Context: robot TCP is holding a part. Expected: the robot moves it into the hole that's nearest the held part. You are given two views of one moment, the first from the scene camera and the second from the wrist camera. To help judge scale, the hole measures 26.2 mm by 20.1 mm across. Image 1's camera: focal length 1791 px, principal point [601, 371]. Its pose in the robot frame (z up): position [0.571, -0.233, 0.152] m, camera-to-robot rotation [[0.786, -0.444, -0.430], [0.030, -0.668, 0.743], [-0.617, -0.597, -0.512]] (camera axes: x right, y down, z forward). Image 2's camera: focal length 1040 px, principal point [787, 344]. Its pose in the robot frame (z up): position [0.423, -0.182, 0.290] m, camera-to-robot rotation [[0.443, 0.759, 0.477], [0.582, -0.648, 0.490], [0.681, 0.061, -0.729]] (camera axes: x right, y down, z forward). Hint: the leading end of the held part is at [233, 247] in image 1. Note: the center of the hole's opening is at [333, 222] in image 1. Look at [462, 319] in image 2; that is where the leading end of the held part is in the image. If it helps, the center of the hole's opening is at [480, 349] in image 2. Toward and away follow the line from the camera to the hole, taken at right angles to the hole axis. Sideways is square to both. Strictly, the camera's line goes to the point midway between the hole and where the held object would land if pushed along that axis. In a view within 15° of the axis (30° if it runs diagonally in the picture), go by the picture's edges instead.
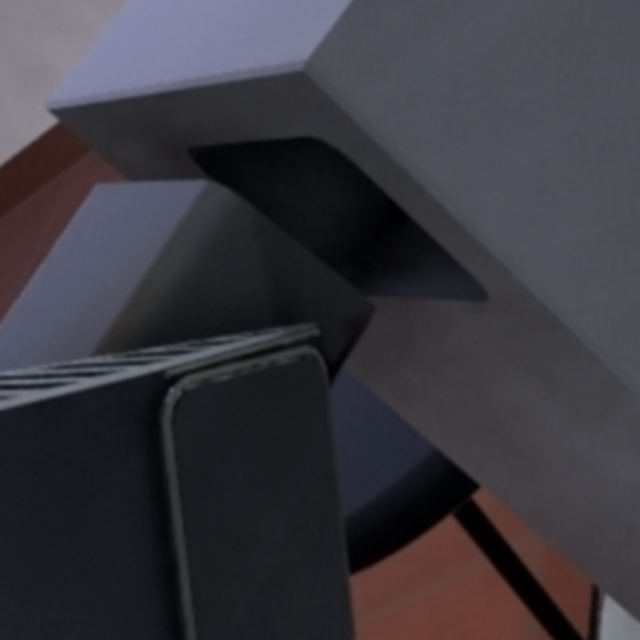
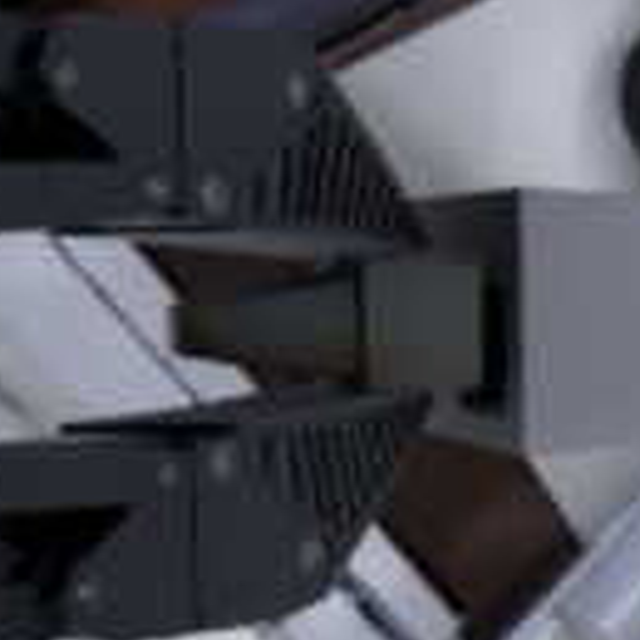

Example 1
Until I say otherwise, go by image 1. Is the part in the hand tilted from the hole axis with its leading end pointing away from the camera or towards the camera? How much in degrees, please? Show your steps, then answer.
Leading end at [233, 247]
10 mm back along its center line: [169, 348]
If it were straight, that would be at [162, 343]
The difference has a component of 0.4 px away from the camera
At about 2.53 px/mm, that's 0.4 / 2.53 = 0.2 mm
Its back end leans asin(0.2 / 10) = 1° that way, so its leading end points towards the camera
So: 1° towards
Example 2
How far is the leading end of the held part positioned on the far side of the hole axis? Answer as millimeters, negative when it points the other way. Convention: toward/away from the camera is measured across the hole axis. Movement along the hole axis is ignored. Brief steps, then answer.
Image 1: leading end at [233, 247], hole at [333, 222]
Image 2: leading end at [462, 319], hole at [480, 349]
Let g be the gap along the axis, d the offset away from image 1's camera, and s the offset to the right in image 1
s ≈ -5.4 mm
In image 1 it looks 6.5 mm out along the axis: 0.95 g + 0.31 d + 0.01 s = 6.5
In image 2 it looks -6.0 mm across the axis (down is positive): -0.96 d + 0.28 s = -6.0
Solving: g = 5.4 mm, d = 4.7 mm
So: 4.7
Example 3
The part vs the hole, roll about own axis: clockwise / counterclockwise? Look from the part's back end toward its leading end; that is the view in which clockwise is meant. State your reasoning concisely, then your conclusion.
Across its leading end, its midline runs from [148, 181] to [312, 308]
Matched to the hole, that would run from [146, 181] to [314, 308]
So it's rolled about 2° clockwise
So: Clockwise
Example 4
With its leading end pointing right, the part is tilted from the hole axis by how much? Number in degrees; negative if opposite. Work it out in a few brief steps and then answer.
Leading end at [233, 247]
10 mm back along its center line: [169, 348]
If it were straight, that would be at [162, 343]
The difference has a component of 8.6 px right
At about 12.57 px/mm, that's 8.6 / 12.57 = 0.7 mm
Its back end leans asin(0.7 / 10) = 4° that way, so its leading end points left
So: -4
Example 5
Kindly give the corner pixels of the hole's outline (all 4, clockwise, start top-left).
[177, 147], [324, 134], [502, 303], [341, 294]
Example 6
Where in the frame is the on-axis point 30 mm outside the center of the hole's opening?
[116, 525]
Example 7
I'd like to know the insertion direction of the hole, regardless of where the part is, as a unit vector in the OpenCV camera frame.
[0.51, -0.80, 0.32]
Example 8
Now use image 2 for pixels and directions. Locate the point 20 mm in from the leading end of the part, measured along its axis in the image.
[354, 323]
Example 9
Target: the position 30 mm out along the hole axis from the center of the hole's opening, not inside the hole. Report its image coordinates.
[324, 357]
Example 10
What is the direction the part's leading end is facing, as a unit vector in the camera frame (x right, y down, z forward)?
[0.78, -0.05, 0.63]
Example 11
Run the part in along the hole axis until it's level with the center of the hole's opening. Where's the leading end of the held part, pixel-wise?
[488, 318]
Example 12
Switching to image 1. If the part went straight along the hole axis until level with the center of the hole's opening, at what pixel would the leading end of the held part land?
[269, 197]
